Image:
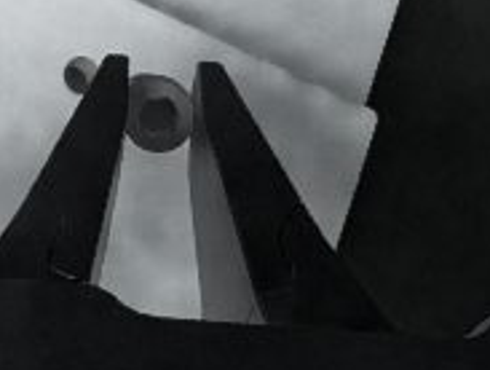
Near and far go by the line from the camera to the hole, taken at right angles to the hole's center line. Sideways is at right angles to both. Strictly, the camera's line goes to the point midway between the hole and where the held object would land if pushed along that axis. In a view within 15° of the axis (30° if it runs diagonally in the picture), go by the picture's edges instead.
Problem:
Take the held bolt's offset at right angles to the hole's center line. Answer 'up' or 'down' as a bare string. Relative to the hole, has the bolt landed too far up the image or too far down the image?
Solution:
down

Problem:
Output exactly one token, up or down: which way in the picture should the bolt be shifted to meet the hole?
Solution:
up

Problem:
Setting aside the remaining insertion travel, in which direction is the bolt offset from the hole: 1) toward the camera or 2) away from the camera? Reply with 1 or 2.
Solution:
2

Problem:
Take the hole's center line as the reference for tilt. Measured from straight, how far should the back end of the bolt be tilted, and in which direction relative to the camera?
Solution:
18°, away from the camera

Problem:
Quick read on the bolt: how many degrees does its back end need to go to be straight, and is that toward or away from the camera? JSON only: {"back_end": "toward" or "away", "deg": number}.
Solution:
{"back_end": "away", "deg": 18}

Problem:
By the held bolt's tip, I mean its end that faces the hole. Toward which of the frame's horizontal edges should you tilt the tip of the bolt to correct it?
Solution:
Toward the bottom edge
